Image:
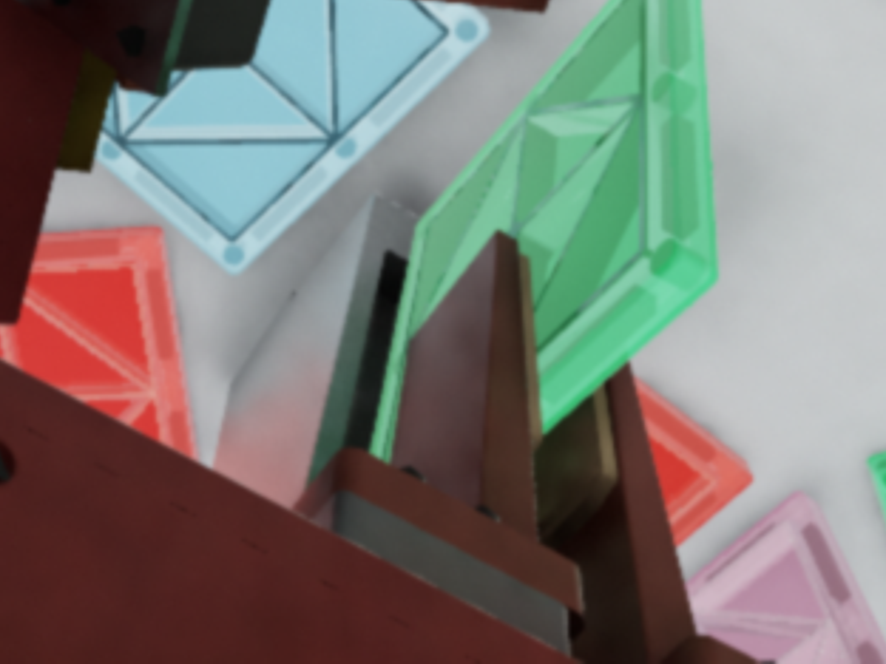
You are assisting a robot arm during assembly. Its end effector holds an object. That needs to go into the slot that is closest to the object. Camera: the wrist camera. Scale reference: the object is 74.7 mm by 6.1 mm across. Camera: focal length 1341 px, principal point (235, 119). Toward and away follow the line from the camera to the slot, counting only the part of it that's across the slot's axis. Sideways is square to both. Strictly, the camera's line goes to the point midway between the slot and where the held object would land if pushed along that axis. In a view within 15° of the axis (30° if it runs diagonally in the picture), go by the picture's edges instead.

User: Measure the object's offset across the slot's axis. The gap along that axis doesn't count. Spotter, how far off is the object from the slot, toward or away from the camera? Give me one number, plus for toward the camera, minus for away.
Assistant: -5.2 mm
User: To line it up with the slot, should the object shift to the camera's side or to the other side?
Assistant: the camera's side
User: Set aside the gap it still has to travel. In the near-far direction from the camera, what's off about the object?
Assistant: It's too far from the camera.
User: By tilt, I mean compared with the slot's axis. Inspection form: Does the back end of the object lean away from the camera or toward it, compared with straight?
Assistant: The back end leans 4° toward the camera.
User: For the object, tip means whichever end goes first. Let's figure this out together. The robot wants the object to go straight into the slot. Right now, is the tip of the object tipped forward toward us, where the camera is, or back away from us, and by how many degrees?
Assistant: Back away from us, 4 degrees.
